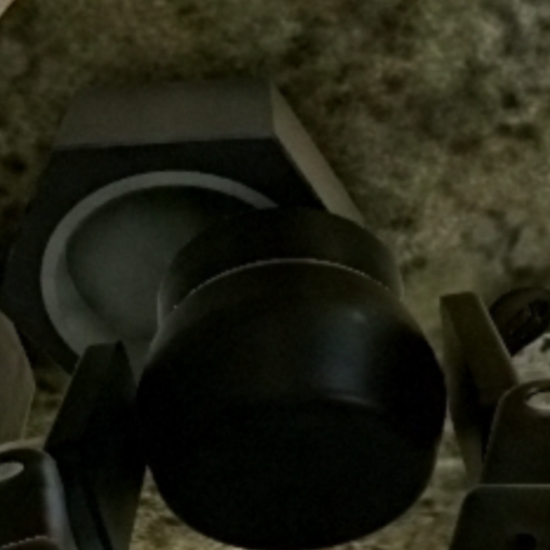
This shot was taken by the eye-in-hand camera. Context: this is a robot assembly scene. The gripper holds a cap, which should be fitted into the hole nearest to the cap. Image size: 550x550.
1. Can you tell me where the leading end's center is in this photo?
(281, 306)

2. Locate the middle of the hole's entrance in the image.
(179, 294)

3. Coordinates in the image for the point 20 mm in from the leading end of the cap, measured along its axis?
(288, 383)

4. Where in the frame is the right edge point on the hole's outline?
(305, 294)

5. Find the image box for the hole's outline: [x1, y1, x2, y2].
[54, 185, 305, 383]

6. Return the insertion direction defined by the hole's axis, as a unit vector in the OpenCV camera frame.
[-0.03, -0.65, 0.76]

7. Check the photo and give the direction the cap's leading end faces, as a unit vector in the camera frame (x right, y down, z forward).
[-0.05, -0.69, 0.72]

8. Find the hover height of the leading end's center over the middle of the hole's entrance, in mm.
3

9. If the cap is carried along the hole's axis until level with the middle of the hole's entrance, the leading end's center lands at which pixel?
(280, 297)

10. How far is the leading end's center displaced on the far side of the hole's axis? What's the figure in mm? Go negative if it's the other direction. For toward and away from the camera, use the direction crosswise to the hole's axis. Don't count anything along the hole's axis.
1

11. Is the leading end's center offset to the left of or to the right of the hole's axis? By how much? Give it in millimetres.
20 mm right

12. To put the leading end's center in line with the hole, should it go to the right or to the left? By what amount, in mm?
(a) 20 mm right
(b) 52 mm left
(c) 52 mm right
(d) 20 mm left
d

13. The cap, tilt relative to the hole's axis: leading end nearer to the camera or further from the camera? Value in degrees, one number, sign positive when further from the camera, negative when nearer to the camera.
-4

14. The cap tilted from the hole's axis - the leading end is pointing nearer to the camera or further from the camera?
nearer
